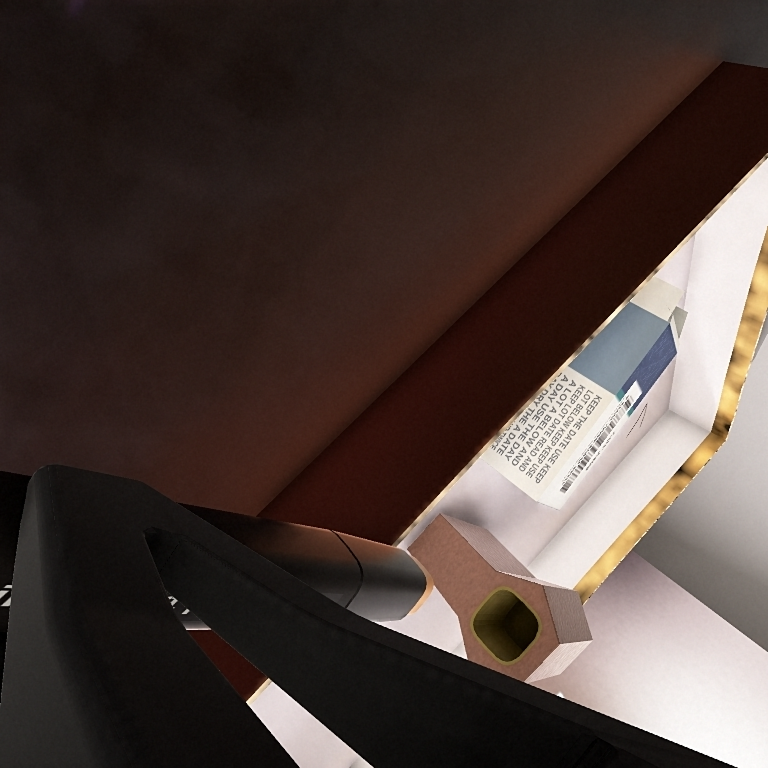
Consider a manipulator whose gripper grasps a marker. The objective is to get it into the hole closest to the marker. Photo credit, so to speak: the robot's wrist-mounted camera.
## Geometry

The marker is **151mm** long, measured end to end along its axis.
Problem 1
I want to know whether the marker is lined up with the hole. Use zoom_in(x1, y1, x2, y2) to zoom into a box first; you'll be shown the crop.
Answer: zoom_in(310, 318, 760, 768)
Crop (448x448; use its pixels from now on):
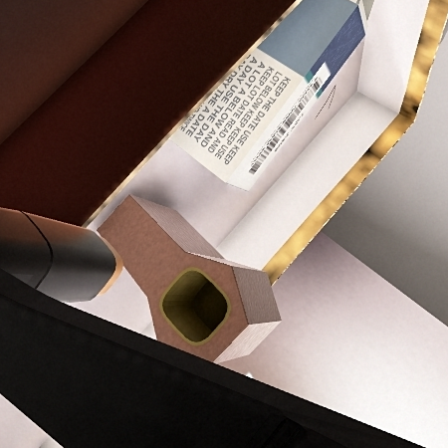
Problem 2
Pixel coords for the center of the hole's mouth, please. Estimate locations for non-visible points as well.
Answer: (194,305)
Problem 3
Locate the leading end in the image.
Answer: (99,265)
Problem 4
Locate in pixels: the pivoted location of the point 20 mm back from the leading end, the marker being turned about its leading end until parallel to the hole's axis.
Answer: (53,260)
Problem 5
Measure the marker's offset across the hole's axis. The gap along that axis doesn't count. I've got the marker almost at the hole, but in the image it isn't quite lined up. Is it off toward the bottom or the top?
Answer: top
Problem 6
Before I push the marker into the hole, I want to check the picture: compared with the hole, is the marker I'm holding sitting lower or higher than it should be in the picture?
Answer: higher
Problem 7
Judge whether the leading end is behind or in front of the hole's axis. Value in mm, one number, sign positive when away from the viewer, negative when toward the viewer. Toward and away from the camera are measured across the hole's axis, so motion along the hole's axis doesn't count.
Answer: -12
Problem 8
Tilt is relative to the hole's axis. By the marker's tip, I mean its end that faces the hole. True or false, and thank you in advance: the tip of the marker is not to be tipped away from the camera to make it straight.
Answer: False
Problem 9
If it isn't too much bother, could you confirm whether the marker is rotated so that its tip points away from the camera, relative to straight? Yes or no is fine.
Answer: No
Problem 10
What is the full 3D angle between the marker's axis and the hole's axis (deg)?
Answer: 5
